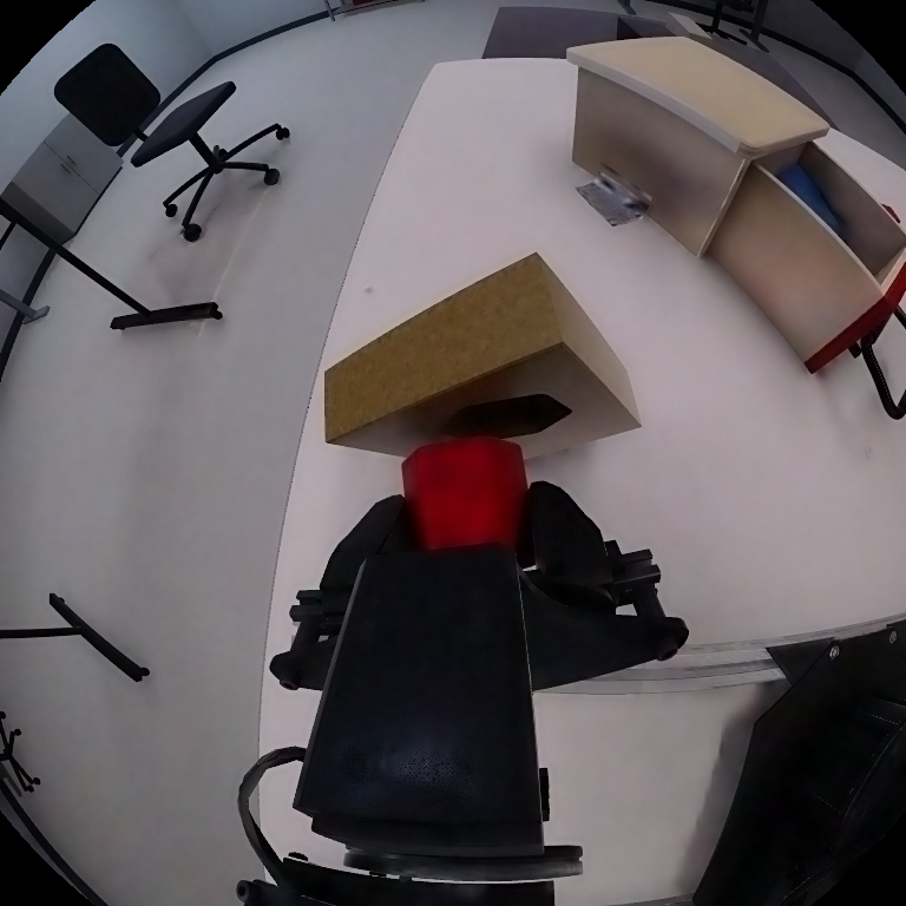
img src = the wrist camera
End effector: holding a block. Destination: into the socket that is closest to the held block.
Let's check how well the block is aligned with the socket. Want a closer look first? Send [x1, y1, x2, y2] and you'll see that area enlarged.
[250, 290, 630, 670]
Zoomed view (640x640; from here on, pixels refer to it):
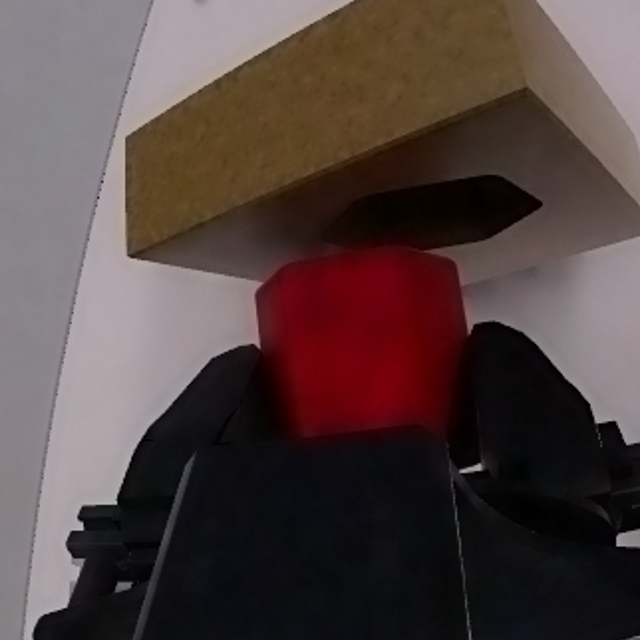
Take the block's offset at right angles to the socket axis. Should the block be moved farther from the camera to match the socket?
No
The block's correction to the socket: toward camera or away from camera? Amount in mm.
Toward camera, 6.3 mm.
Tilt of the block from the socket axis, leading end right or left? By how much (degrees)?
0 deg
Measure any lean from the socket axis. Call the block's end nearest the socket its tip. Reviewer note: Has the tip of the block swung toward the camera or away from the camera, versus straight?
The tip has swung 2° toward the camera.
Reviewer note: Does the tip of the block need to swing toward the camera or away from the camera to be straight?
The tip needs to swing 2° away from the camera.
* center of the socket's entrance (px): [431, 221]
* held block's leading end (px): [354, 272]
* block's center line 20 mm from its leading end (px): [367, 368]
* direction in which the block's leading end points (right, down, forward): [-0.13, -0.97, 0.22]
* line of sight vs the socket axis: 72 deg
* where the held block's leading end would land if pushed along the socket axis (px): [350, 242]
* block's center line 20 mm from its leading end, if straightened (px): [366, 368]
